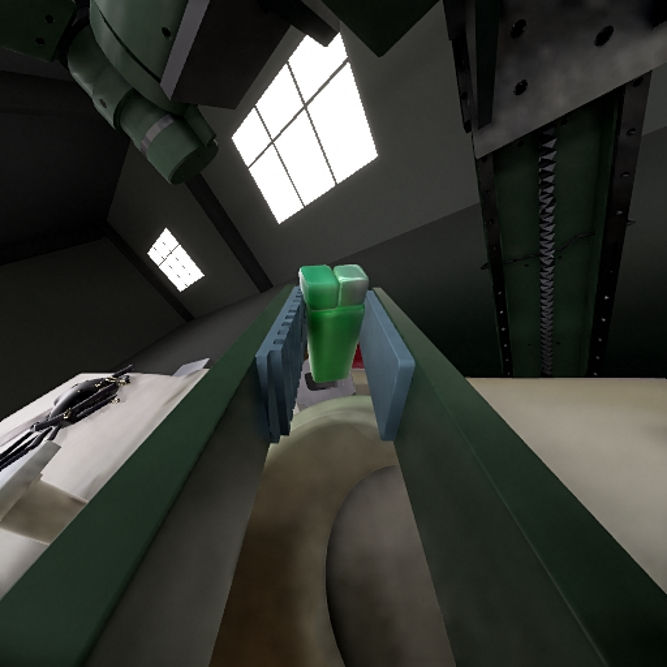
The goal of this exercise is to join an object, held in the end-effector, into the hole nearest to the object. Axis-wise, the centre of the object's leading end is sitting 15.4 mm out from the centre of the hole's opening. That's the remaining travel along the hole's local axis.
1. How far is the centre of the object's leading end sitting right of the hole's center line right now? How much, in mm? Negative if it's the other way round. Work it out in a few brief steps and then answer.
Leading end at [329, 374], hole at [323, 379]
Gap along the axis ≈ 15.4 mm
Pushed straight in, it lands at [328, 383]
Its miss has a component of 5.2 px right
Scale that way ≈ 1.48 px/mm
Offset = 5.2 / 1.48 = 3.5 mm
=> +3.5

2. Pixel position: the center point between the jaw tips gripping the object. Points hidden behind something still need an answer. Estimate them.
[333, 316]

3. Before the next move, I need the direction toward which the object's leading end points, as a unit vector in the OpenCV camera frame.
[-0.06, 0.56, 0.83]

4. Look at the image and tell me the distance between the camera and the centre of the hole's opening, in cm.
14.5 cm

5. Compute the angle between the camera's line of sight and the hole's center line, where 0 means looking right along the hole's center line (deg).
21

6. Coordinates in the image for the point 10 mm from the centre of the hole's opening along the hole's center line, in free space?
[323, 374]

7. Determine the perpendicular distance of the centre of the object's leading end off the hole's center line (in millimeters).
4.3
